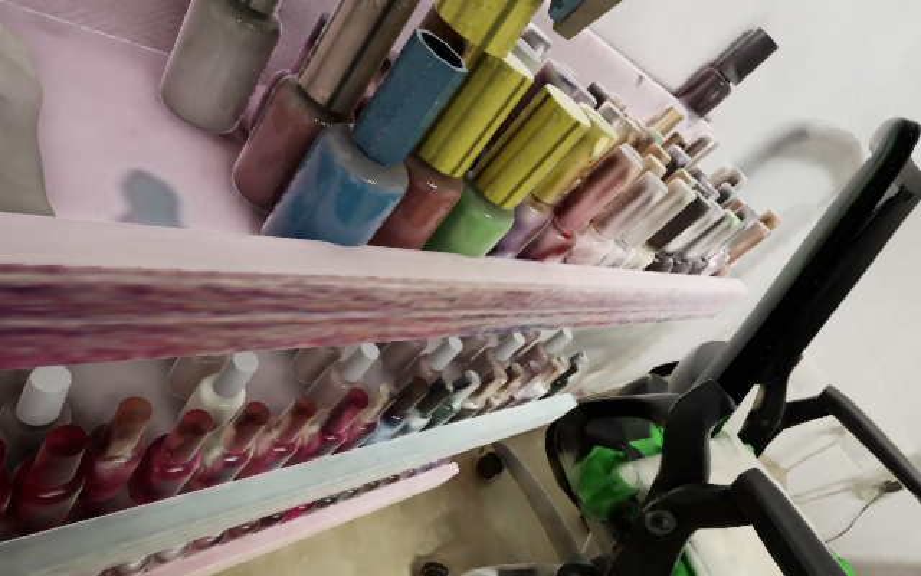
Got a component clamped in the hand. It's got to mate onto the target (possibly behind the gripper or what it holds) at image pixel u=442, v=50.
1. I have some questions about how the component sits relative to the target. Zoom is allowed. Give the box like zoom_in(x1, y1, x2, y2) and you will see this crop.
zoom_in(390, 0, 540, 150)
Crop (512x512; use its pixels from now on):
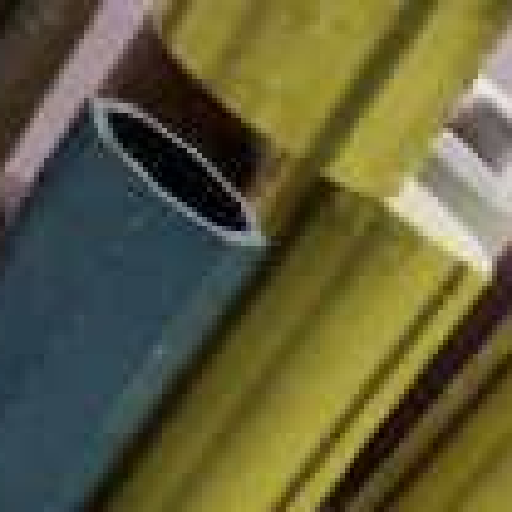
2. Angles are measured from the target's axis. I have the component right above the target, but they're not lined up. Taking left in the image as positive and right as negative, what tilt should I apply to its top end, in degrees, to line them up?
-3°
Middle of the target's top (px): (178, 171)
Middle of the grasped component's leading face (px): (276, 106)
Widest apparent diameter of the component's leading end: 309 px
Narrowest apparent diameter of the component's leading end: 62 px
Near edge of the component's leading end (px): (258, 134)
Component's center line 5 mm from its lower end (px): (317, 41)
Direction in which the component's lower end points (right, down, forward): [-0.55, 0.64, 0.53]
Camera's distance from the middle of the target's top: 14.5 cm
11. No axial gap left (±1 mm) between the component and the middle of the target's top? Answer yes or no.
No
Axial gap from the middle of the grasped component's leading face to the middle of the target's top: 8.2 mm
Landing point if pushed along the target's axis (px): (207, 203)
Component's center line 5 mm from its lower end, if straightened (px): (320, 43)
